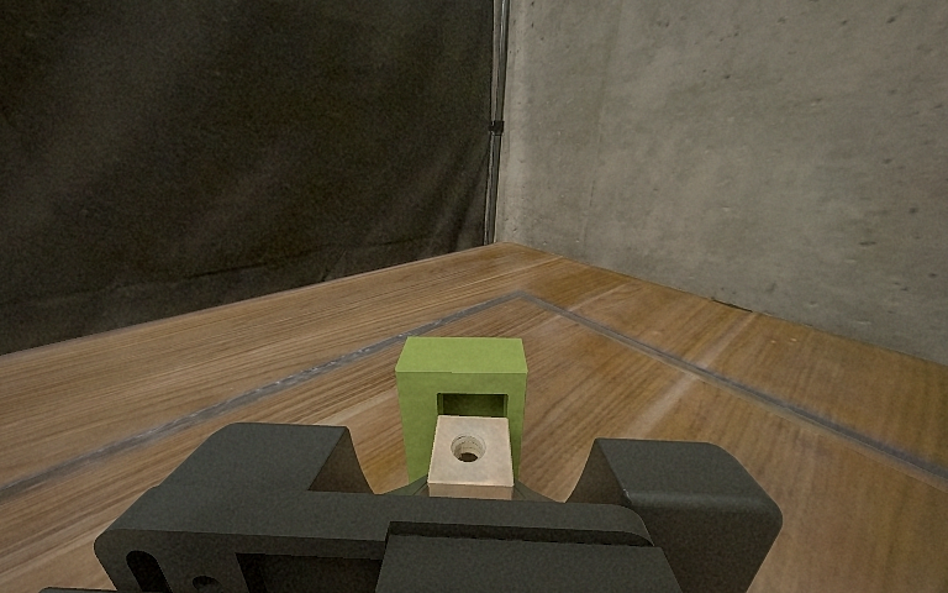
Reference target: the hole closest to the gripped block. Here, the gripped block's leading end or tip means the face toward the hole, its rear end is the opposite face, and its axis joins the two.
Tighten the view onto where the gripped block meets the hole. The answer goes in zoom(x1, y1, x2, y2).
zoom(380, 350, 560, 530)
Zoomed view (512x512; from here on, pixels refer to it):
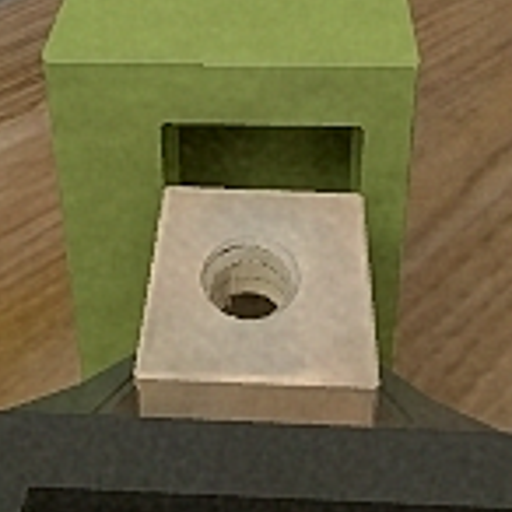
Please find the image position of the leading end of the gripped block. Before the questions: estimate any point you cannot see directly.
(258, 327)
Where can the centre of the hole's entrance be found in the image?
(261, 273)
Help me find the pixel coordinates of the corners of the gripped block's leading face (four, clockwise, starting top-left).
(165, 183), (362, 191), (338, 448), (172, 441)
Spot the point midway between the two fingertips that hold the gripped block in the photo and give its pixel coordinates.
(249, 371)
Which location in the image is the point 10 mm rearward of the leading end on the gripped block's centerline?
(256, 386)
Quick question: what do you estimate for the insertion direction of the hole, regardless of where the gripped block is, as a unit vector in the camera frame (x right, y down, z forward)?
[0.03, -0.41, 0.91]
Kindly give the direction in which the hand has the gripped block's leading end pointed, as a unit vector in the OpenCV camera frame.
[0.02, -0.43, 0.90]
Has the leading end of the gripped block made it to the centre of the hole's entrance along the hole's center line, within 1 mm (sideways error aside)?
No
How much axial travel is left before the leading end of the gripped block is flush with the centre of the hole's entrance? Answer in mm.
6 mm
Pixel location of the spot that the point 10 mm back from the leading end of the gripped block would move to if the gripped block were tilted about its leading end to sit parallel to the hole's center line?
(256, 385)
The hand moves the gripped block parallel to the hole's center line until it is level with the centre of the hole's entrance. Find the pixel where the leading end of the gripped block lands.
(260, 297)
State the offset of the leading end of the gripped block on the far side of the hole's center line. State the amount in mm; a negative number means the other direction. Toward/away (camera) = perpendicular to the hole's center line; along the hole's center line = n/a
6
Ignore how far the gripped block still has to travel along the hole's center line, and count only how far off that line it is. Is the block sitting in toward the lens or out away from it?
out
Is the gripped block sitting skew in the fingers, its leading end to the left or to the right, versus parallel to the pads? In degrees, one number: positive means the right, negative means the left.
0
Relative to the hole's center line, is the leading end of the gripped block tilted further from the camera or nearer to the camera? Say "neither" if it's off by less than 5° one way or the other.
neither
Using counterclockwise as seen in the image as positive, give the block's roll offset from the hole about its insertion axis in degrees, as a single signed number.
-2
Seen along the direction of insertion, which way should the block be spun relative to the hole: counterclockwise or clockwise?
It should be spun counterclockwise.
